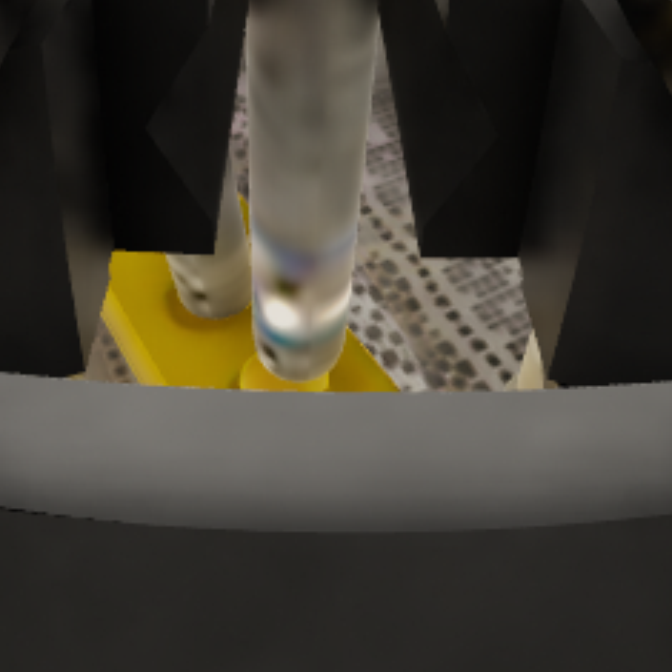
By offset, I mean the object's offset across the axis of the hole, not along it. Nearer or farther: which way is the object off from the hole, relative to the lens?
Nearer

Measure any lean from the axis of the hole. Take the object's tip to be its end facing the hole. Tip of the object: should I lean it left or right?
Right.

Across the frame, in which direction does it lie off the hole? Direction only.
right

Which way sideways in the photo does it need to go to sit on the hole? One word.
left
